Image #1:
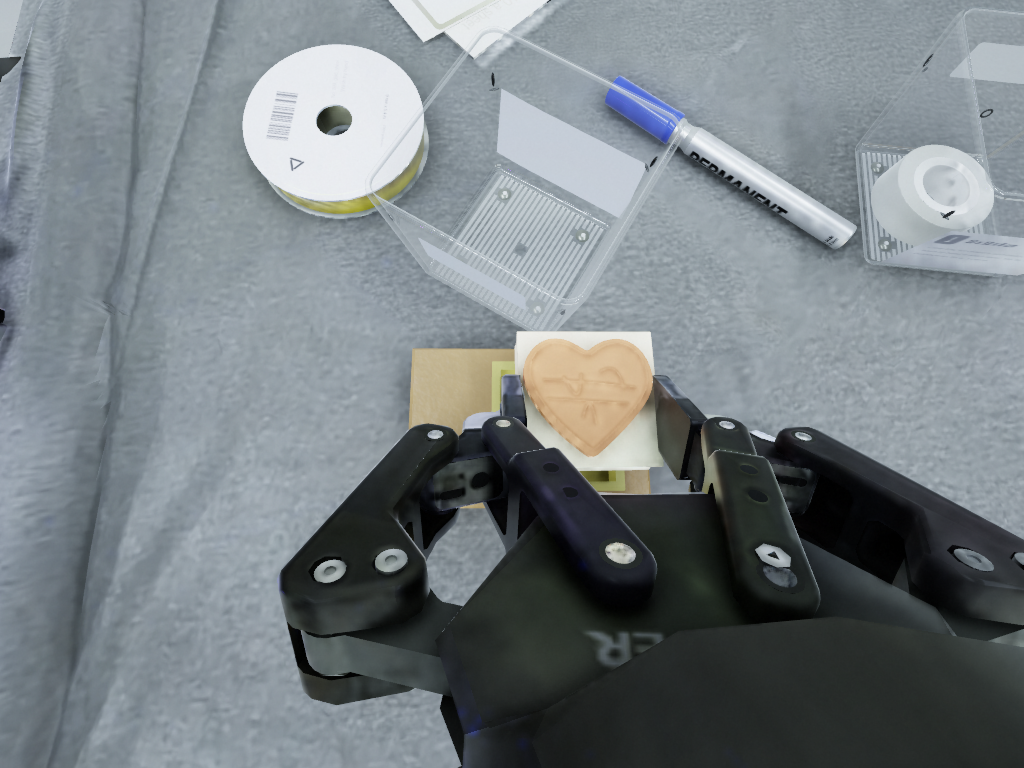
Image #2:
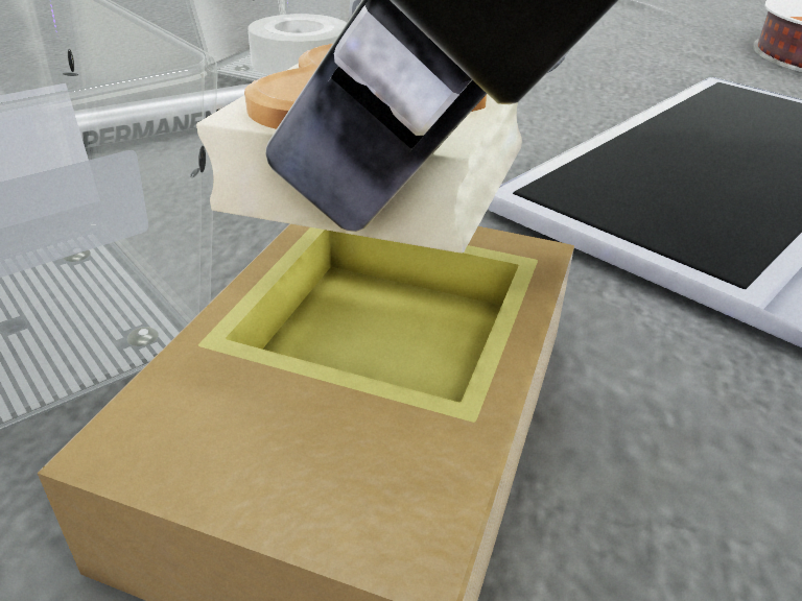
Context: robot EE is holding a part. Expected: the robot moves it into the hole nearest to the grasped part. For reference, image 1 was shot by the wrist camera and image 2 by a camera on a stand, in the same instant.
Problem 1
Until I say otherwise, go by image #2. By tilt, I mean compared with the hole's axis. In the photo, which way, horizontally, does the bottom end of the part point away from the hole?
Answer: Right
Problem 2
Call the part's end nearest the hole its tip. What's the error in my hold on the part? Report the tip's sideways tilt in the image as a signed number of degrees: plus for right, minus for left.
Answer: 2°
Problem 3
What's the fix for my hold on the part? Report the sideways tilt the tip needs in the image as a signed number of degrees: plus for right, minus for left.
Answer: -2°
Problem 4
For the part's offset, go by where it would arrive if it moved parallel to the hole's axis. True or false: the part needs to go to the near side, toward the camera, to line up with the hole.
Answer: True
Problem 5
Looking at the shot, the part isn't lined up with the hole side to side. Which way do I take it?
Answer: Right
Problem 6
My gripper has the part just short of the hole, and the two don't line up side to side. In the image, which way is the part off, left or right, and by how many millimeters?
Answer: Left, 1.2 mm
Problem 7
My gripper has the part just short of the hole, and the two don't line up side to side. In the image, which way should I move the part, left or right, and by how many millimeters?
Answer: Right, 1.2 mm
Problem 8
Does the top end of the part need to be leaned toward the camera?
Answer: Yes
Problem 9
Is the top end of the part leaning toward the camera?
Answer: No
